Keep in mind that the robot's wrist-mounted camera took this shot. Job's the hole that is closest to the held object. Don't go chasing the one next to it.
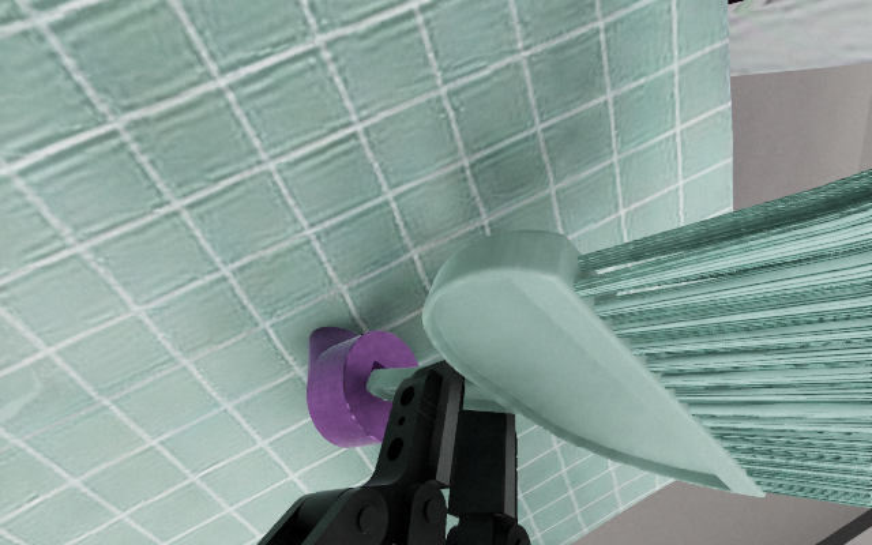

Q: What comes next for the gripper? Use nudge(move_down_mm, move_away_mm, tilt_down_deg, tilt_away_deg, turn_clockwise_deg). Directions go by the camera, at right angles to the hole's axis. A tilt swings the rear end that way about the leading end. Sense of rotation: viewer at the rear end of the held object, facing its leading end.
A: nudge(-0.2, 9.7, -8, 13, 2)
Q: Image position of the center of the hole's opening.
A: (387, 382)
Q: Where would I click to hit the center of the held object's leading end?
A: (375, 386)
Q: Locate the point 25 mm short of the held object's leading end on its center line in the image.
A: (405, 386)
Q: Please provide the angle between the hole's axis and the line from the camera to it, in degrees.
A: 45
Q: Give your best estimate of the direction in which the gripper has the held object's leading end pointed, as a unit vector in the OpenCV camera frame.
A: [-0.64, 0.23, 0.73]
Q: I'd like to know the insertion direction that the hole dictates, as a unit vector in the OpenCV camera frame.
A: [-0.76, 0.35, 0.54]
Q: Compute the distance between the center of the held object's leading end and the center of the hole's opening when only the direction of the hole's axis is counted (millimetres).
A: 1.2
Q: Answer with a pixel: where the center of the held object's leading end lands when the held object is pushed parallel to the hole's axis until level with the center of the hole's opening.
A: (374, 387)
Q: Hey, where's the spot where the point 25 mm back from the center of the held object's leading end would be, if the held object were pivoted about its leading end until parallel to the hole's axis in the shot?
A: (413, 376)
